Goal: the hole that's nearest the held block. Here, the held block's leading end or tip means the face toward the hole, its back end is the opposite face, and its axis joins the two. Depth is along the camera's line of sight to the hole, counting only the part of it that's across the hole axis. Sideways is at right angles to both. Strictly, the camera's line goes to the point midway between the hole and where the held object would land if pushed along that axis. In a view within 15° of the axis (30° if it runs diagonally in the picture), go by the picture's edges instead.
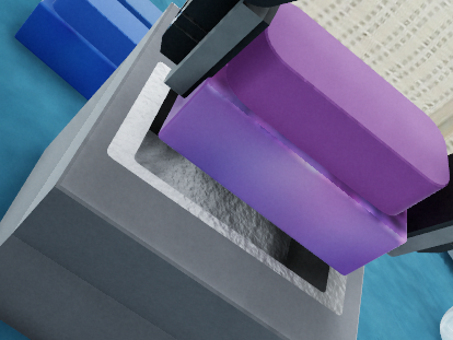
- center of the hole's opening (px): (247, 185)
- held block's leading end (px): (264, 172)
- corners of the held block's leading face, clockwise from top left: (189, 71), (351, 199), (343, 280), (154, 137)
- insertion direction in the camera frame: [-0.55, 0.48, 0.69]
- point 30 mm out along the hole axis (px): (324, 131)
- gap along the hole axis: 7.3 mm
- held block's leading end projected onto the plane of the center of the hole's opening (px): (247, 184)
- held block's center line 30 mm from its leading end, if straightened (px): (345, 114)
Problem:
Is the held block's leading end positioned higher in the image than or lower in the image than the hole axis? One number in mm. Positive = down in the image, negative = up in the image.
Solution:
-0.3
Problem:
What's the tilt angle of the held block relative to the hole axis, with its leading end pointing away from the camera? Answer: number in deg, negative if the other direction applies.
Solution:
-4.3
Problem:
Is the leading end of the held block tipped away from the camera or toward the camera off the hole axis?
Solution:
toward
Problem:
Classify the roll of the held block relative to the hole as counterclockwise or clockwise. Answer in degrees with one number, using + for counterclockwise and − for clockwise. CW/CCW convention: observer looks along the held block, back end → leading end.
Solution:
-1.4
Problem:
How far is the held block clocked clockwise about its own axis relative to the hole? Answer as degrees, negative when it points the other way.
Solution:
1.4
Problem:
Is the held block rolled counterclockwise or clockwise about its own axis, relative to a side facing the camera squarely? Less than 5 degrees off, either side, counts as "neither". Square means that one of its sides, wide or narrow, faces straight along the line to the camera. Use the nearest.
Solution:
counterclockwise
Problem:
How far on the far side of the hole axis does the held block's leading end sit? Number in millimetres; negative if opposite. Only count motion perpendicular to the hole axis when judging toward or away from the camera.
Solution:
0.3
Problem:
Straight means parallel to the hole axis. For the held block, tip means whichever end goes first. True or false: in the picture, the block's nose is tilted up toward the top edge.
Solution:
False
